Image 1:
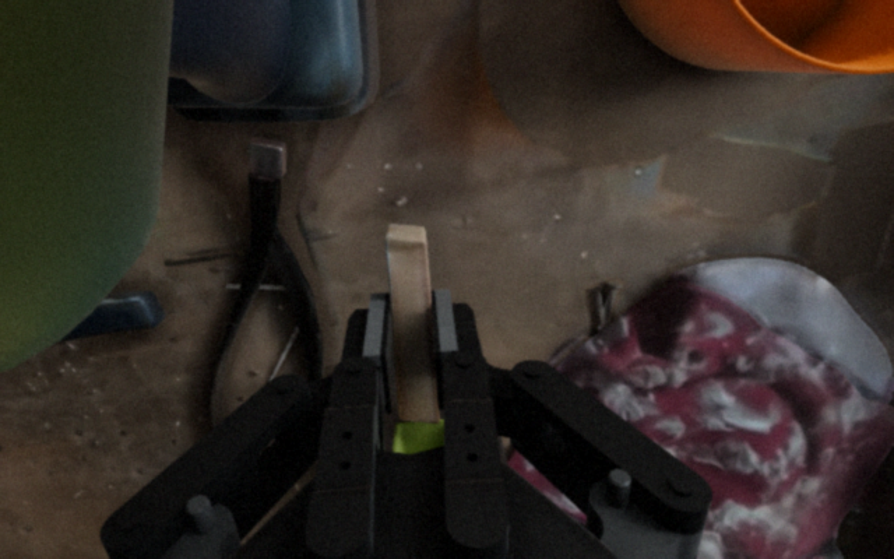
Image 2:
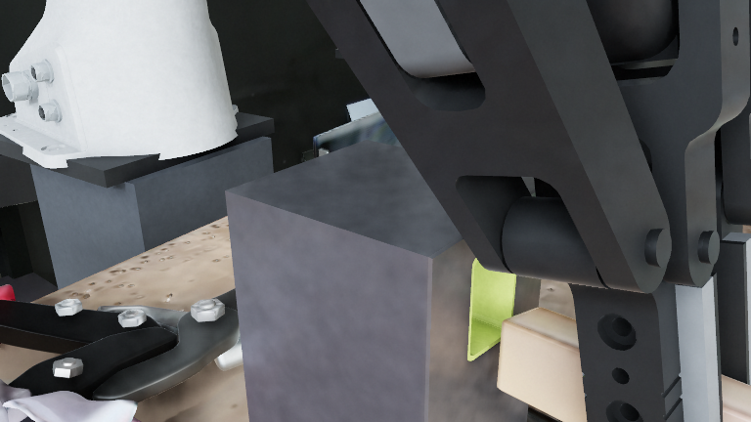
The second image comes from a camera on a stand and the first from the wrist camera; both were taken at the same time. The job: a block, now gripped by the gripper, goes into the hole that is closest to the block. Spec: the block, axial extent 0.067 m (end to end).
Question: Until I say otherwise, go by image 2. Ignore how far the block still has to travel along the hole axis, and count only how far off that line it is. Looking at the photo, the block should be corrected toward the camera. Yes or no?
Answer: Yes
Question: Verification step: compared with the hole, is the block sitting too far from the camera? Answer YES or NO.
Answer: YES
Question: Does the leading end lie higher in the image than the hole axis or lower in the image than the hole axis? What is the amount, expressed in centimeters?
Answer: lower, 0.84 cm
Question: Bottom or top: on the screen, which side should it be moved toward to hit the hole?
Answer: top
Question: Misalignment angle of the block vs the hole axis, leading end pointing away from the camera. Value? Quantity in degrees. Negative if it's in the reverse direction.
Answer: 5.2
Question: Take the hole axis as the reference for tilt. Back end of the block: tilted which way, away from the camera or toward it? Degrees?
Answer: Toward the camera, 5.2°
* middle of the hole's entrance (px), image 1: [424, 440]
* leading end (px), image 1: [420, 411]
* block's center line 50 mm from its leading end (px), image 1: [412, 279]
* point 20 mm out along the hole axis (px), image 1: [415, 389]
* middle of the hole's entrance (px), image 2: [493, 299]
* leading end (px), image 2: [513, 345]
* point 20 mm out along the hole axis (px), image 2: [579, 328]
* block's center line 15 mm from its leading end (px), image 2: [573, 373]
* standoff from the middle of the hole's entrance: 0.54 cm
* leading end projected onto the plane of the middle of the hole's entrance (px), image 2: [492, 337]
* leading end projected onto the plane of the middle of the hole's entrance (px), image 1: [422, 424]
